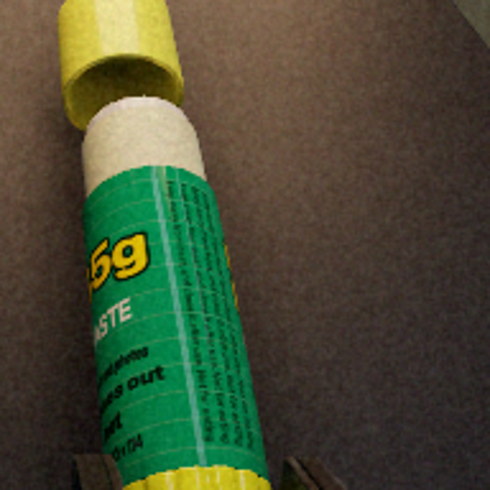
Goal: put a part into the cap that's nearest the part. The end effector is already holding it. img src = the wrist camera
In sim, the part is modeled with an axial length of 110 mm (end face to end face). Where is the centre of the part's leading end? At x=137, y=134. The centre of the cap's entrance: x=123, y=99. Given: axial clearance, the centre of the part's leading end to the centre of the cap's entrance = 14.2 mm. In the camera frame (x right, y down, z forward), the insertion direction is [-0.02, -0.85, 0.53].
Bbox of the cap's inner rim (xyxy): [67, 58, 179, 136]
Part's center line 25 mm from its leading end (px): x=149, y=213
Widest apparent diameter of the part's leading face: 106 px
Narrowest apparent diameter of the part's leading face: 75 px
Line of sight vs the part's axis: 44°
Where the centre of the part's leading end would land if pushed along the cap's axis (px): x=131, y=91
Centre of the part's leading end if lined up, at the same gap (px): x=129, y=141
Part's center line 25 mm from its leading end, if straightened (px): x=148, y=218
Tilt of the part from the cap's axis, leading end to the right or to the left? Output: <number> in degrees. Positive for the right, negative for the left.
-1
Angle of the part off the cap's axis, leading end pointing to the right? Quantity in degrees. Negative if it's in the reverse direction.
-1
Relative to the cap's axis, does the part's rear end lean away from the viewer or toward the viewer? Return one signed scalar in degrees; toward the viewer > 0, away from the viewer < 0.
+3
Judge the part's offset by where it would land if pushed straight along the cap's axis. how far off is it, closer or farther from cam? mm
closer, 2.3 mm
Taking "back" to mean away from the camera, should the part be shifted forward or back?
back
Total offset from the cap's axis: 3.2 mm
